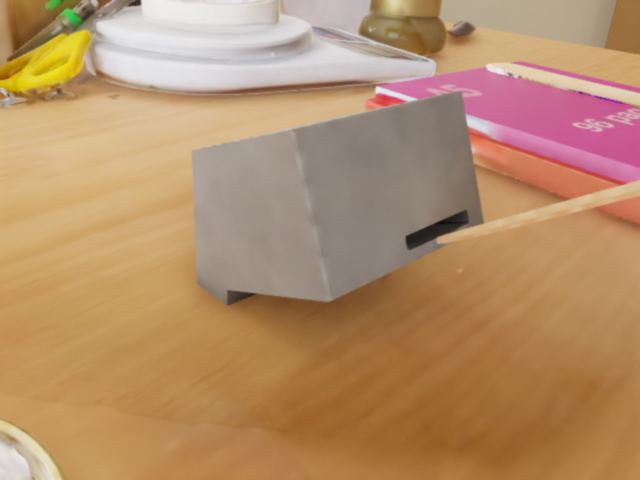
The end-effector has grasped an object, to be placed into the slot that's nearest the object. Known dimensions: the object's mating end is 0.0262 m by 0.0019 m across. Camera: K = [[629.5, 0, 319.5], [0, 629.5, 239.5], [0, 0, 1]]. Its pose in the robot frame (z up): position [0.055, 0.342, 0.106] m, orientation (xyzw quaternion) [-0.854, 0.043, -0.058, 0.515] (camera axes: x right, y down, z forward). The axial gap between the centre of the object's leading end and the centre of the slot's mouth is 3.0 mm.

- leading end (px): [453, 238]
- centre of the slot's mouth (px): [438, 229]
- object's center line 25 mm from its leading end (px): [520, 220]
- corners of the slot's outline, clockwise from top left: [404, 236], [467, 209], [469, 222], [407, 251]
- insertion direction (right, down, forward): [-0.65, 0.00, 0.76]
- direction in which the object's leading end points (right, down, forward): [-0.47, 0.18, 0.86]
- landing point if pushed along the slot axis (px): [444, 238]
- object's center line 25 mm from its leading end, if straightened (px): [534, 238]

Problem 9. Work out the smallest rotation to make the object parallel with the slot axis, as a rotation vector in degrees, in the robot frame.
[9, 10, 8]

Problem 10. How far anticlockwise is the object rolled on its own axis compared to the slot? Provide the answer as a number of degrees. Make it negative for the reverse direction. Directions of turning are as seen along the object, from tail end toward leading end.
-8.8

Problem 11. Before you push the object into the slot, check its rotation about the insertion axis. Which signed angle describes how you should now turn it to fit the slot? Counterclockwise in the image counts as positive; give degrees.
+8.8°

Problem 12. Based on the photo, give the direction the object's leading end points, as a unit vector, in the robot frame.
[-0.35, 0.74, -0.58]

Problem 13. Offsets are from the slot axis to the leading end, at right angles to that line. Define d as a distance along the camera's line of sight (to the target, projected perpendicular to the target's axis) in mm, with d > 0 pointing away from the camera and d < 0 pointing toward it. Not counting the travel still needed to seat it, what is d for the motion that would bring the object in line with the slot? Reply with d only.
-3

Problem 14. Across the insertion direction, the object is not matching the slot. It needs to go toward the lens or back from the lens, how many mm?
Toward the lens, 3 mm.

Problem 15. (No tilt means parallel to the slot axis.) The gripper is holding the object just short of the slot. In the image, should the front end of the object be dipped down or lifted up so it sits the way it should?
up

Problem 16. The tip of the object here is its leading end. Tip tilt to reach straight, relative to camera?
11.8° toward the camera.

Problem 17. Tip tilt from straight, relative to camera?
11.8° away from the camera.

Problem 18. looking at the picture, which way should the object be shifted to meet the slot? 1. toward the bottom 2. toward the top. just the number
2

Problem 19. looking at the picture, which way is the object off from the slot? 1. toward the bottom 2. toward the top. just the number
1

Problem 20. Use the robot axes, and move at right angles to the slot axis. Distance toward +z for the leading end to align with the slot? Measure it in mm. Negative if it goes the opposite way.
3
